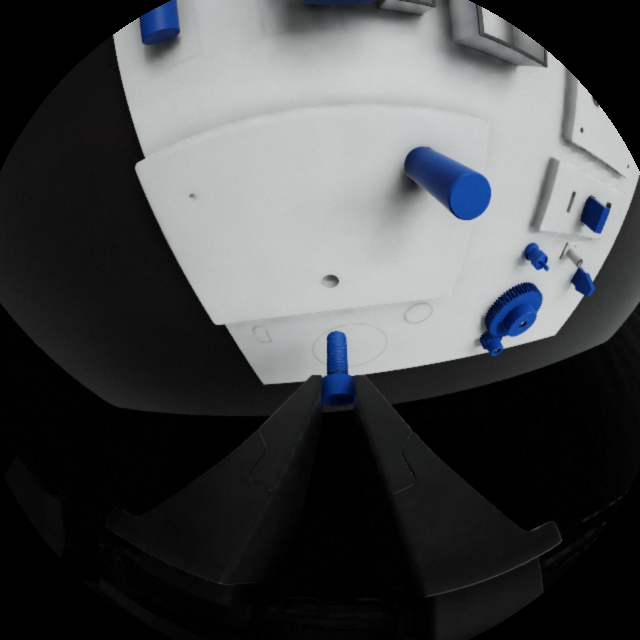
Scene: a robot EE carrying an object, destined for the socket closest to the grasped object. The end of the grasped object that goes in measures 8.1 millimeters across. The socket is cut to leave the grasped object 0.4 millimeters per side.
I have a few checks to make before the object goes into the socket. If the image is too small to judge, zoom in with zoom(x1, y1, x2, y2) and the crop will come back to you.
zoom(220, 200, 430, 410)
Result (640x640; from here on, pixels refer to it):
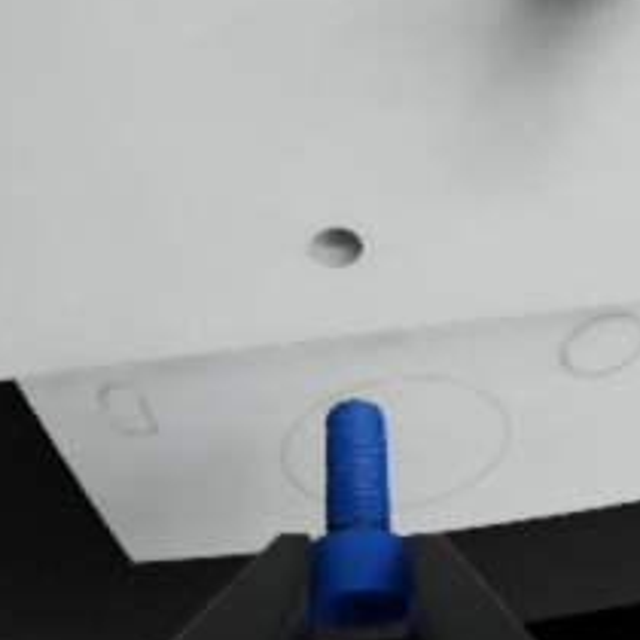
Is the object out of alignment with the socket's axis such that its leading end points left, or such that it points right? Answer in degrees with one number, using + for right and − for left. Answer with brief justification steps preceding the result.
Leading end at [355, 417]
20 mm back along its center line: [358, 548]
If it were straight, that would be at [371, 547]
The difference has a component of 13.1 px left
At about 8.19 px/mm, that's 13.1 / 8.19 = 1.6 mm
Its rear end leans asin(1.6 / 20) = 5° that way, so its leading end points right
Final answer: 5
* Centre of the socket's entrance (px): [335, 249]
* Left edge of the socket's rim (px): [309, 253]
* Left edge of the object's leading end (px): [325, 419]
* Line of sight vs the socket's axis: 40°
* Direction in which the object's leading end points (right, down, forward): [0.02, -0.76, 0.65]
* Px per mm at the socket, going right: 5.9
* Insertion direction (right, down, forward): [-0.06, -0.75, 0.66]
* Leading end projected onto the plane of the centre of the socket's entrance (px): [332, 250]
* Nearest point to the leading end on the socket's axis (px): [358, 417]
